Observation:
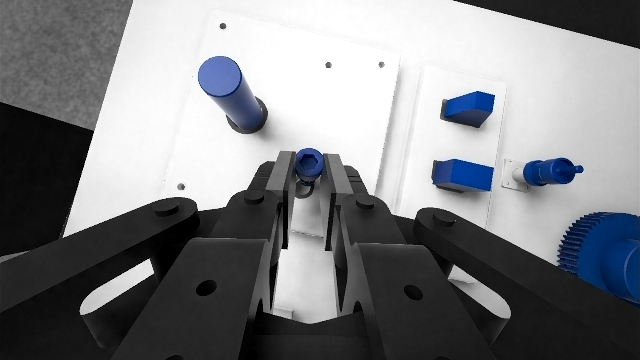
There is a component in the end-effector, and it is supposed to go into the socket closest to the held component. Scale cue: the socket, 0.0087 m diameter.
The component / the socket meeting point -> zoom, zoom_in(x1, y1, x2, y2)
zoom_in(250, 140, 350, 240)
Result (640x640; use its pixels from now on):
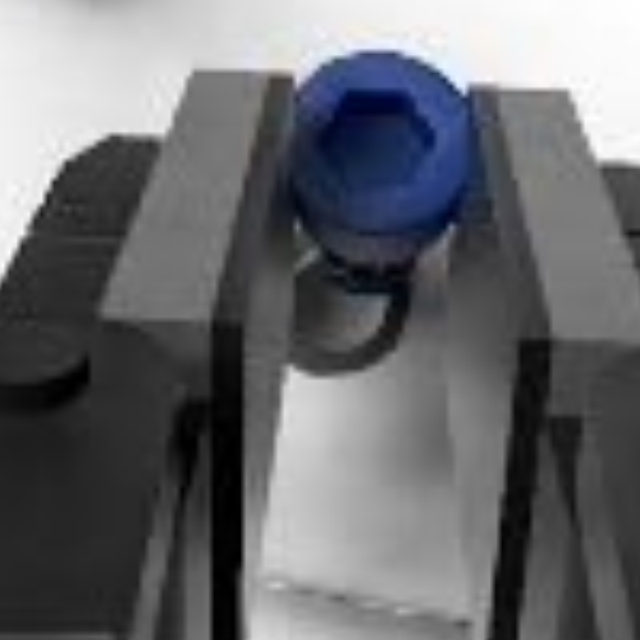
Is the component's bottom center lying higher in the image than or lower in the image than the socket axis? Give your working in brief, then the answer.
Bottom at (368, 250), socket at (334, 299)
Gap along the axis ≈ 1.9 mm
Pushed straight in, it lands at (368, 252)
Its miss has a component of 46.9 px toward the top of the picture
Scale that way ≈ 11.95 px/mm
Offset = 46.9 / 11.95 = 3.9 mm
Answer: higher
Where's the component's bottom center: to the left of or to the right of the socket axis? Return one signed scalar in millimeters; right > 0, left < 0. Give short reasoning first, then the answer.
Bottom at (368, 250), socket at (334, 299)
Gap along the axis ≈ 1.9 mm
Pushed straight in, it lands at (368, 252)
Its miss has a component of 33.8 px right
Scale that way ≈ 11.99 px/mm
Offset = 33.8 / 11.99 = 2.8 mm
Answer: 2.8
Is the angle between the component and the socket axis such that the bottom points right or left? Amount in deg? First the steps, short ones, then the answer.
Bottom at (368, 250)
20 mm back along its center line: (375, 178)
If it were straight, that would be at (371, 229)
The difference has a component of 4.0 px right
At about 14.44 px/mm, that's 4.0 / 14.44 = 0.3 mm
Its back end leans asin(0.3 / 20) = 1° that way, so its bottom points left
Answer: 1° left
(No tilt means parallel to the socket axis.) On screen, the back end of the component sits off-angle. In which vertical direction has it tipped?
Up
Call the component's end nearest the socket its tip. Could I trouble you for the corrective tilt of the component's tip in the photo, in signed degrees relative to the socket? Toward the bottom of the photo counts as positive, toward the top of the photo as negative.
-10°
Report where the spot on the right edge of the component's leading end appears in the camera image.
(418, 251)
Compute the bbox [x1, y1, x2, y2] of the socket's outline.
[281, 246, 387, 351]
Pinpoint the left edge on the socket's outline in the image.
(281, 298)
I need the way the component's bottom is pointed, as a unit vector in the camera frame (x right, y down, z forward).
[-0.07, 0.25, 0.97]
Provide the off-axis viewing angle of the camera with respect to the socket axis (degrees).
2
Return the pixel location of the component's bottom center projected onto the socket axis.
(334, 298)
